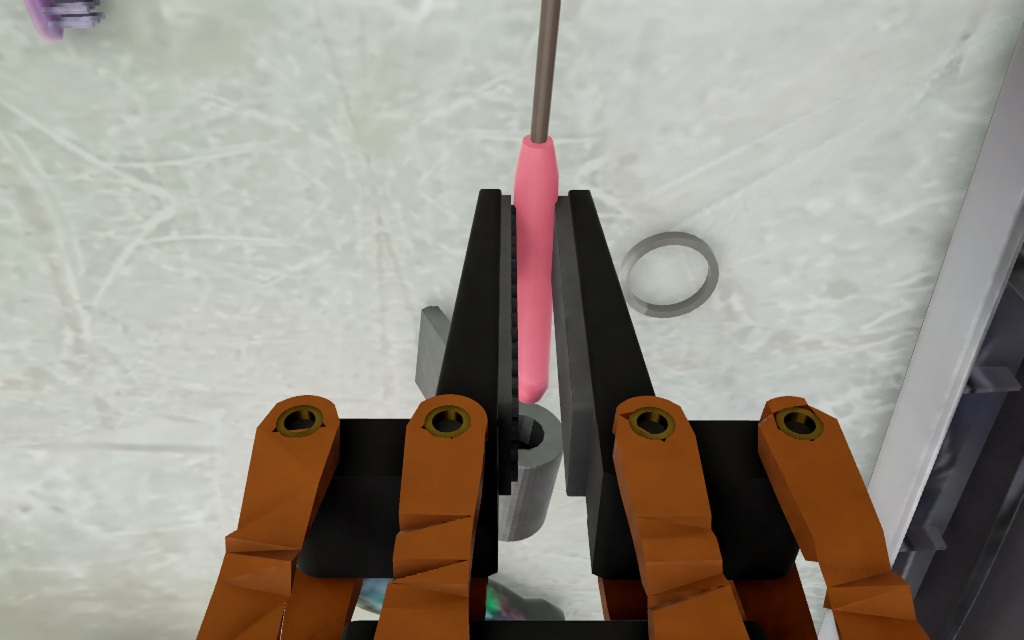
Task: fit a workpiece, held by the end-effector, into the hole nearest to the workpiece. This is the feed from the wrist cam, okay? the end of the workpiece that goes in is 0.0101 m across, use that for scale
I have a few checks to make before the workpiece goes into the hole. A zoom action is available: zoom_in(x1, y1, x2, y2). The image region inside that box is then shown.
zoom_in(440, 290, 650, 500)
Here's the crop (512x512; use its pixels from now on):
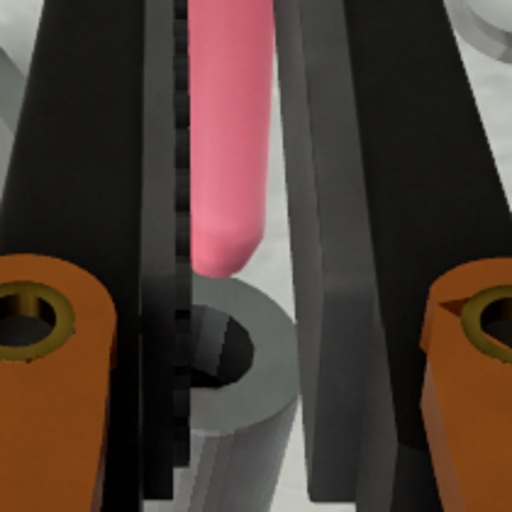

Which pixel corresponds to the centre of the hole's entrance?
[197, 345]

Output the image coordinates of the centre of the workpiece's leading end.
[216, 253]

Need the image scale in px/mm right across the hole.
9.1

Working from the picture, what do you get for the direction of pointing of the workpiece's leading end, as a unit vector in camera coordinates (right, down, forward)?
[-0.03, 0.74, 0.67]

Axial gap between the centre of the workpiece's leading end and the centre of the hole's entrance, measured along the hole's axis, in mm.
15.8 mm

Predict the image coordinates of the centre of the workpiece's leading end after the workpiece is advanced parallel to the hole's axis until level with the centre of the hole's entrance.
[194, 356]

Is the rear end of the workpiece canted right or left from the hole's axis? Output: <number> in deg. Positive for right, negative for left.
-6

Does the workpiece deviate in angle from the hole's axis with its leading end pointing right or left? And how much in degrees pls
right, 6°

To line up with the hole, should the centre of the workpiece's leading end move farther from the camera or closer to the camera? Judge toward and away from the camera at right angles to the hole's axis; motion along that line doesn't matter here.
farther

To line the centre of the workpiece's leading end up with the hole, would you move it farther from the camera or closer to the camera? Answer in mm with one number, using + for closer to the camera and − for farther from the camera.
-1.8

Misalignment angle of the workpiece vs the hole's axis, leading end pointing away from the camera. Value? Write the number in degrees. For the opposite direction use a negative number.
+5
